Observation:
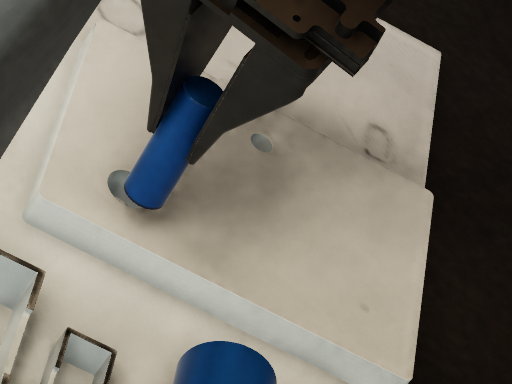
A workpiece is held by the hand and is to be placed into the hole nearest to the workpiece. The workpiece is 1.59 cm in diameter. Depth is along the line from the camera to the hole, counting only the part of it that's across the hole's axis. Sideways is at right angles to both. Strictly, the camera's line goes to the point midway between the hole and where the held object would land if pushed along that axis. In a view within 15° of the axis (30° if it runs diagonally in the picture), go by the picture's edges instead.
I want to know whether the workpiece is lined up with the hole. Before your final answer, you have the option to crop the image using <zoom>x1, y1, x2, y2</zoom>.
<zoom>50, 20, 310, 280</zoom>
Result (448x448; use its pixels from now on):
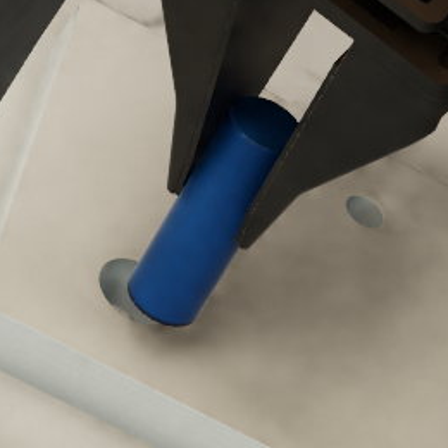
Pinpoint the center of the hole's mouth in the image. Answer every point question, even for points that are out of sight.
(137, 290)
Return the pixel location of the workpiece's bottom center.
(162, 299)
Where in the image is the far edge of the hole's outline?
(153, 268)
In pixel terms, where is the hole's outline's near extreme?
(121, 313)
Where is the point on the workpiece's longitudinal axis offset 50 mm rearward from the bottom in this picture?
(267, 124)
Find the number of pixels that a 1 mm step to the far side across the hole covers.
3.2
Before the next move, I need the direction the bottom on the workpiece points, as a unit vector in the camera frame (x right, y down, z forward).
[-0.44, 0.67, 0.60]
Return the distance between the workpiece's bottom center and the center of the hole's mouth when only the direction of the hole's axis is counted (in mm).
9.4 mm
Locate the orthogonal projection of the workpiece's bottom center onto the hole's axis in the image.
(157, 261)
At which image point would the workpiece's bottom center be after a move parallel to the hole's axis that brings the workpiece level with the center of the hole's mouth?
(142, 327)
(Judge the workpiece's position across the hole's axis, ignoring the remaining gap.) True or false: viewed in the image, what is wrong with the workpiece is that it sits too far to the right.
True
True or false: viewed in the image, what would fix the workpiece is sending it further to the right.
False
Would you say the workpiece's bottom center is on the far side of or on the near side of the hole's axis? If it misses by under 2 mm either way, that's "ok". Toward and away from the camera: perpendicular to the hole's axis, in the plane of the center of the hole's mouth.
Near side
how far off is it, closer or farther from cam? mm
closer, 8.7 mm
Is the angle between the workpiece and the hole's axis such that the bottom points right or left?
Right
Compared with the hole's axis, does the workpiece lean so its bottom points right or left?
Right
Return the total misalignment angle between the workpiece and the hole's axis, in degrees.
4°
